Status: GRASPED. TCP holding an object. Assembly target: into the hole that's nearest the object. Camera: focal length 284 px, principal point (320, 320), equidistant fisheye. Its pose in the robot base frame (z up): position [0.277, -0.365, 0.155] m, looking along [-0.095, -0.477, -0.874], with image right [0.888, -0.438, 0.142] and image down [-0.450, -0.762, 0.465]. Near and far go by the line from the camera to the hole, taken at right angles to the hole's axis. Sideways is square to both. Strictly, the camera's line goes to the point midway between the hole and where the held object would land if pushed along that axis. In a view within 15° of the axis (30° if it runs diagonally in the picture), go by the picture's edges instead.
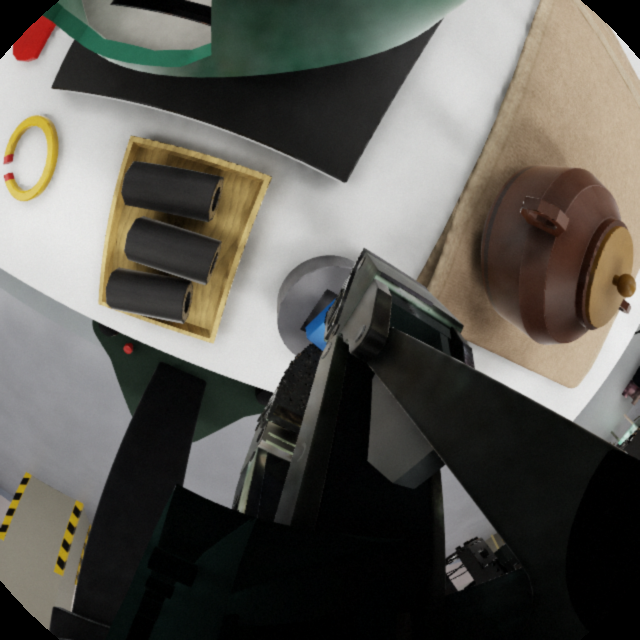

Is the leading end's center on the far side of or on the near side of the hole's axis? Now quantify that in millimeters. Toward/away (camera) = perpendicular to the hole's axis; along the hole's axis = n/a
Far side, 1.5 mm

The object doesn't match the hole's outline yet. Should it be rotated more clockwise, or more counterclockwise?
It should be rotated more counterclockwise.

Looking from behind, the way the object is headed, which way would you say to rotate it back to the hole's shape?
Counterclockwise.

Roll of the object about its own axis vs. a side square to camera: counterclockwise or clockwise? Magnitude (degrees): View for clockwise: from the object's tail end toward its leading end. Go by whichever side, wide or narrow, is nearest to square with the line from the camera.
Counterclockwise, 27°

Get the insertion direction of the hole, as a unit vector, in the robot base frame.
[0.00, 0.00, -1.00]
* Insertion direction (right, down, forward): [-0.14, -0.47, 0.87]
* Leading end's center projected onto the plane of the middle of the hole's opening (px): (335, 322)

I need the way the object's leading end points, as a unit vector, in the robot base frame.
[0.02, -0.06, -1.00]

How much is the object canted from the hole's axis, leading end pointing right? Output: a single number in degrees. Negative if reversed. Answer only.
1

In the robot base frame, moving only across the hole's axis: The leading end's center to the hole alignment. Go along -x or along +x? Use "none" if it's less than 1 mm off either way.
none
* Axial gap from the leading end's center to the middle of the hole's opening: 3.8 mm
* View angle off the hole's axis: 30°
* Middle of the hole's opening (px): (333, 320)
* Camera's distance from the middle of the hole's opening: 15.4 cm
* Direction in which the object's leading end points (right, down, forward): [-0.10, -0.43, 0.90]
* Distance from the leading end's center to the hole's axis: 1.6 mm
